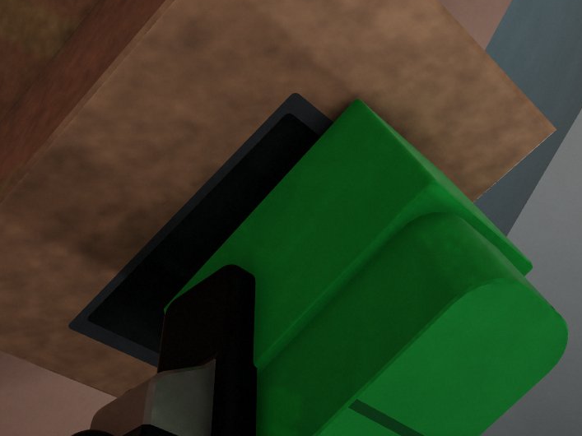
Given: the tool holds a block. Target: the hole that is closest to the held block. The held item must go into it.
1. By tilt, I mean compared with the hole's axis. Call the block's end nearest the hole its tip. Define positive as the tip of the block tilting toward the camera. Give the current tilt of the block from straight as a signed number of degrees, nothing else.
-4
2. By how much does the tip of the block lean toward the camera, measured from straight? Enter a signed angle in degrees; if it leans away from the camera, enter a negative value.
-4°
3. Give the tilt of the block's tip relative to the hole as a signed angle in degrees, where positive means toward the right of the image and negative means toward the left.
-4°
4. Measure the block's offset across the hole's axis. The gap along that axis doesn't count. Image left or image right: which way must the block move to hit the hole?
Image left
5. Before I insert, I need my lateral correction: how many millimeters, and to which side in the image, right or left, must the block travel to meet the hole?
15 mm, left
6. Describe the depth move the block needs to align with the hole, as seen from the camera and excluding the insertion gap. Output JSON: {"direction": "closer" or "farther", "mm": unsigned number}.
{"direction": "farther", "mm": 3}
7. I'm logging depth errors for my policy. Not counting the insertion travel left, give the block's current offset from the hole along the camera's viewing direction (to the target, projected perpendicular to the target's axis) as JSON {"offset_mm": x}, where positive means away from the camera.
{"offset_mm": -3}
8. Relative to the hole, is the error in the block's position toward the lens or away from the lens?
Toward the lens
